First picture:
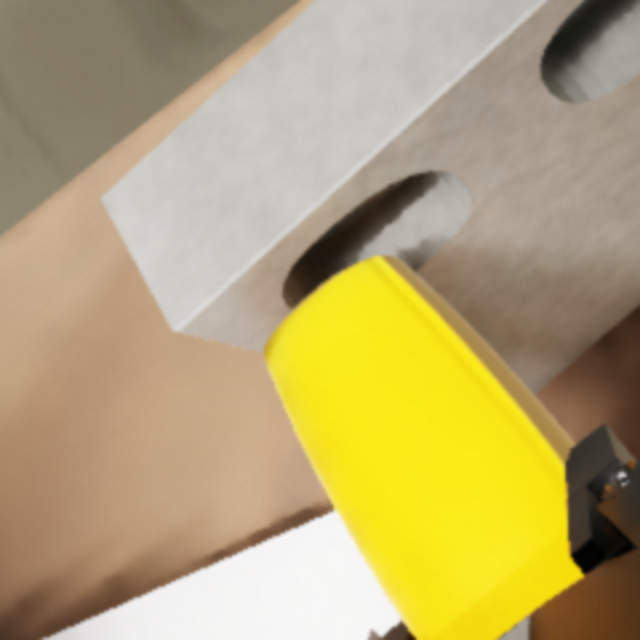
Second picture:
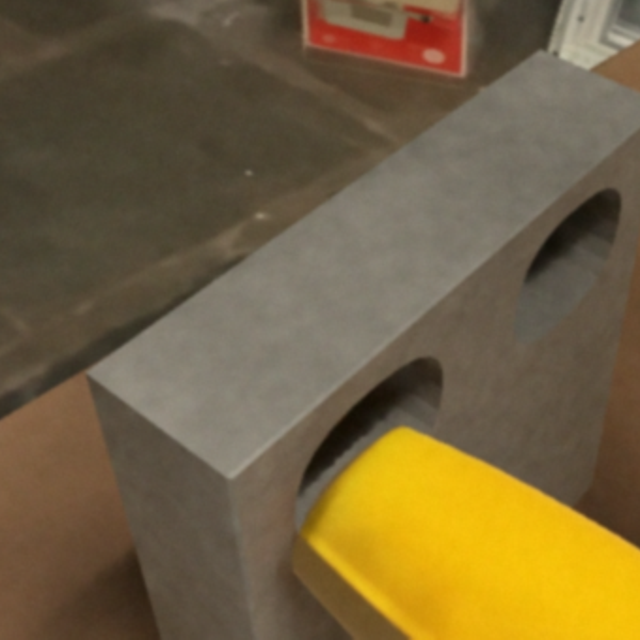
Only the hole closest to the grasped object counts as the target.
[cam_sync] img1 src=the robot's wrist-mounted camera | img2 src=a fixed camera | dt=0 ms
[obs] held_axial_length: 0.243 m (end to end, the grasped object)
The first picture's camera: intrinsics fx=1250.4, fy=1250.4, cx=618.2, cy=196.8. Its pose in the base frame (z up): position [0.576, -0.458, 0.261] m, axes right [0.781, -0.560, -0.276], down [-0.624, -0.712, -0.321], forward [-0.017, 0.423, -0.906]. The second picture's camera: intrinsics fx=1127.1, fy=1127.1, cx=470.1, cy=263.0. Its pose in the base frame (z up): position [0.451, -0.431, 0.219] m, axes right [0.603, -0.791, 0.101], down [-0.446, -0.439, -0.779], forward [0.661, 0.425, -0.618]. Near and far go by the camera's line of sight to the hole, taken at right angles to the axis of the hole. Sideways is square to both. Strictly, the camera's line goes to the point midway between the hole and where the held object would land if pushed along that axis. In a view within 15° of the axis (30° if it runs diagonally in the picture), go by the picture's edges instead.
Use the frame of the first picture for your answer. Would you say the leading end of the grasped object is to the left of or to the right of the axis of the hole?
left

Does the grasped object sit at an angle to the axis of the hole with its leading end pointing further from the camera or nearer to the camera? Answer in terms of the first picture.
nearer

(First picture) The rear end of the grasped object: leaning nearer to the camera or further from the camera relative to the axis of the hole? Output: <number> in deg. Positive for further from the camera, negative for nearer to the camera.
3.6

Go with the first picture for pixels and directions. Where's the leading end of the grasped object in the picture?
(326, 298)

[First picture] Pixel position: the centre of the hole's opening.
(380, 246)

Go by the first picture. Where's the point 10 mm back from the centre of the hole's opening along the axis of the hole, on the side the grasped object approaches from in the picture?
(412, 295)

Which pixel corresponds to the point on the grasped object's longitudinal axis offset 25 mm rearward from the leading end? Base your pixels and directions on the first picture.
(417, 426)

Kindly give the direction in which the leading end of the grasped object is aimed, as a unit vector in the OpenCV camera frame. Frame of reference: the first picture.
[-0.61, -0.71, 0.35]

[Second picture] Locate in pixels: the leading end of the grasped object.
(337, 489)

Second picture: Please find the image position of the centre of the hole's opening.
(373, 449)

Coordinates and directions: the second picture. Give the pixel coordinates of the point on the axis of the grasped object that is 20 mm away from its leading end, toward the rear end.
(453, 572)

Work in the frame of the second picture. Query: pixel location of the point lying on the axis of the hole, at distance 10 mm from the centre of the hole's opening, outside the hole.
(426, 485)

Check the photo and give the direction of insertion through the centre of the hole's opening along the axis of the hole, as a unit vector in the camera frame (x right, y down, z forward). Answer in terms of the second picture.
[-0.79, -0.44, 0.43]

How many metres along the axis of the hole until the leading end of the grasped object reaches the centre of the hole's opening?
0.0026 m

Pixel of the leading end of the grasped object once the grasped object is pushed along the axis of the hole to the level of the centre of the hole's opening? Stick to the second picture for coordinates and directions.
(323, 479)

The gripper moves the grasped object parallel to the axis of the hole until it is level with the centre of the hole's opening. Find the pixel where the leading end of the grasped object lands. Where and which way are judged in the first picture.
(318, 285)

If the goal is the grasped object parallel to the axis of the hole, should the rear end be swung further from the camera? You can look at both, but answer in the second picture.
no
